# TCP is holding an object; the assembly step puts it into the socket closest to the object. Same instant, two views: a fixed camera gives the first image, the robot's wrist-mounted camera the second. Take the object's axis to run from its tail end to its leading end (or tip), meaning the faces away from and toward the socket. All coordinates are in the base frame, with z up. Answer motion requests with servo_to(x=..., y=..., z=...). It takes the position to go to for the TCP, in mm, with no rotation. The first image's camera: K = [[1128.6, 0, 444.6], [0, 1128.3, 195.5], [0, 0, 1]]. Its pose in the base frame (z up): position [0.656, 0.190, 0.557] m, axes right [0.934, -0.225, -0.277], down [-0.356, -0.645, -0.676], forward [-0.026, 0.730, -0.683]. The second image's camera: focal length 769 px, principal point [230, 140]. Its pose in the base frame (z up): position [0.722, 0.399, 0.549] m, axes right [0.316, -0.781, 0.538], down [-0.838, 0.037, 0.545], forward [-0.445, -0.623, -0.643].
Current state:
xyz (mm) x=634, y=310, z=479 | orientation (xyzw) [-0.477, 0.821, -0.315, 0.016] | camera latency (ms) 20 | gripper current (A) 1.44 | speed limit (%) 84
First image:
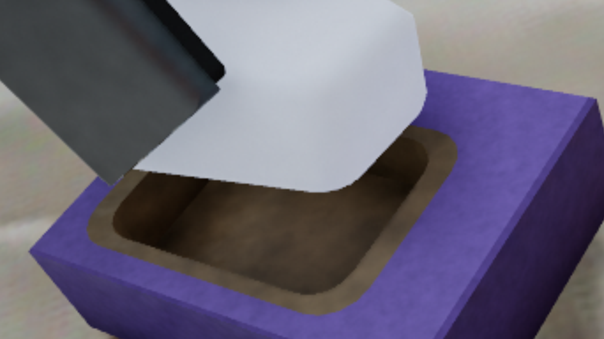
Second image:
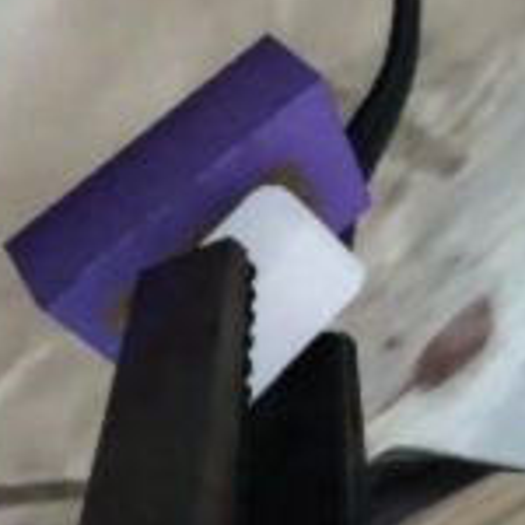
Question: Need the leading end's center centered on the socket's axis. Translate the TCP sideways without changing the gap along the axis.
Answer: servo_to(x=632, y=307, z=479)
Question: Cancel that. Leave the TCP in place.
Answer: servo_to(x=634, y=310, z=479)
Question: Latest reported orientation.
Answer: [-0.477, 0.821, -0.315, 0.016]
